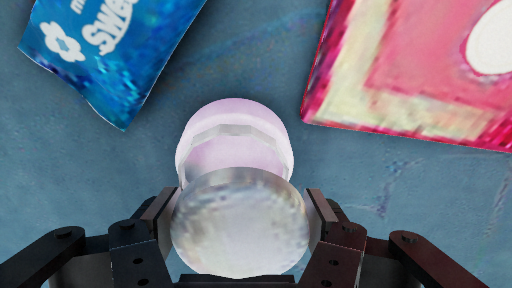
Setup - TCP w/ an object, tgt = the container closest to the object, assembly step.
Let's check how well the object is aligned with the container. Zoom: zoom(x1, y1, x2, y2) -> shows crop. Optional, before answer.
zoom(80, 28, 340, 288)
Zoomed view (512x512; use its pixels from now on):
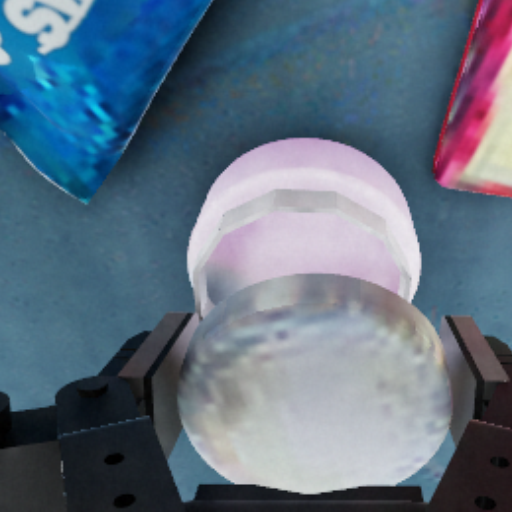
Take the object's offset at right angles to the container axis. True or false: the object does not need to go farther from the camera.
True
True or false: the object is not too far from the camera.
False
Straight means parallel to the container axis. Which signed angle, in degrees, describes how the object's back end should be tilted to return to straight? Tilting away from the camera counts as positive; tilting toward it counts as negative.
+3°
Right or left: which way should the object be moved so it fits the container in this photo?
left
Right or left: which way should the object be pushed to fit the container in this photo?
It should be pushed to the left.
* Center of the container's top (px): (301, 298)
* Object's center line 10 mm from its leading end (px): (315, 414)
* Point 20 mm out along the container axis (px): (298, 356)
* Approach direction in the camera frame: [-0.02, -0.54, 0.84]
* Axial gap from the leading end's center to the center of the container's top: 18.6 mm
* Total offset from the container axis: 9.8 mm
